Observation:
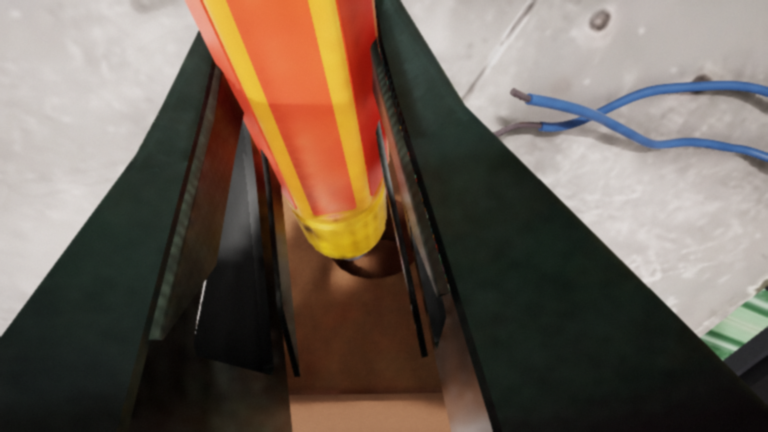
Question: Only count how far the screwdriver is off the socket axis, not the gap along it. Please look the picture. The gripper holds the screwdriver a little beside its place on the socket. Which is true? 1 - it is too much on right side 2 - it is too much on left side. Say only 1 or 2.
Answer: 2

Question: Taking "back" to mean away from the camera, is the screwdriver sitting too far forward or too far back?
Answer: too far forward

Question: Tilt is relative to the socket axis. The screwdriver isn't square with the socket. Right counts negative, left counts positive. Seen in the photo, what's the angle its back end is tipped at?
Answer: 3°

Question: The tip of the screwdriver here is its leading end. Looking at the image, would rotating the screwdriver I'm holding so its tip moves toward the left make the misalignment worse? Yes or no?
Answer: No

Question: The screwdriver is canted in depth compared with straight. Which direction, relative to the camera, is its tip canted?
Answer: Away from the camera

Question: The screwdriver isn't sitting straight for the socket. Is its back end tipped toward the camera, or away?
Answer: Toward
